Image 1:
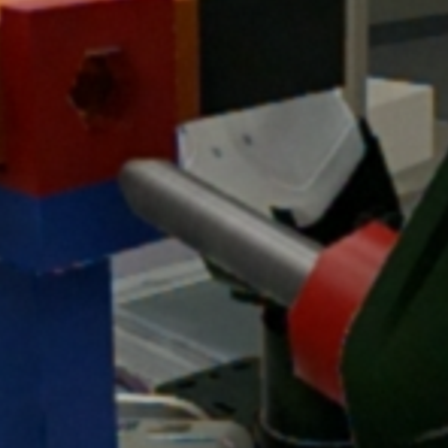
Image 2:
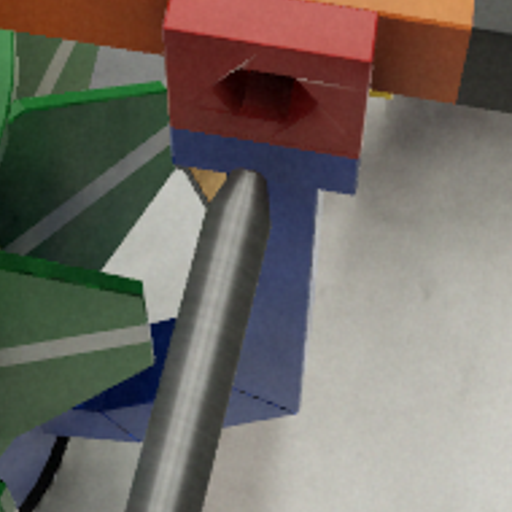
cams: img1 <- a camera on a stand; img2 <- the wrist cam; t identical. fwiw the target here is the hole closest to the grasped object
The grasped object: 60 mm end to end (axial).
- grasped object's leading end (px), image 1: (130, 175)
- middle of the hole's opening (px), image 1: (108, 90)
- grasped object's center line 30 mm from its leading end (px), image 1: (336, 295)
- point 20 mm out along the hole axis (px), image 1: (250, 123)
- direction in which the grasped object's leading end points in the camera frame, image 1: [-0.67, -0.34, 0.66]
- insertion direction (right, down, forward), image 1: [-0.74, -0.19, 0.65]
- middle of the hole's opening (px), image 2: (264, 96)
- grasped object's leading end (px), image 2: (249, 173)
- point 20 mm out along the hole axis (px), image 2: (221, 328)
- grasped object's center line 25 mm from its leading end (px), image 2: (171, 479)
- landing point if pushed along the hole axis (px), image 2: (257, 135)
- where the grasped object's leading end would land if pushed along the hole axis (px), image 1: (106, 168)
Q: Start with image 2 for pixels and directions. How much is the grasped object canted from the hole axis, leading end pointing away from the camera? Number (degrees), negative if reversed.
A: -9
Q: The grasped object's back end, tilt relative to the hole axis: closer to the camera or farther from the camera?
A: farther
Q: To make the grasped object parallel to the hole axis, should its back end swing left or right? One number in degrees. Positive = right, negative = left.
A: 4
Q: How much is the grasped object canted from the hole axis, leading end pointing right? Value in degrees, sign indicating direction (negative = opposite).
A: 4
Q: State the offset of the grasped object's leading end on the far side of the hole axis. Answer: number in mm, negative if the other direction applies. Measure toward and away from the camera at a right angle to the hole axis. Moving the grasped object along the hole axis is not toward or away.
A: 8
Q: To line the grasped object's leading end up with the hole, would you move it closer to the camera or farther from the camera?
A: closer
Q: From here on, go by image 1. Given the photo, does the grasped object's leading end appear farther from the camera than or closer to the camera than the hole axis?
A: farther
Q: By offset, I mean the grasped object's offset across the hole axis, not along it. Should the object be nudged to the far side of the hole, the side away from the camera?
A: No
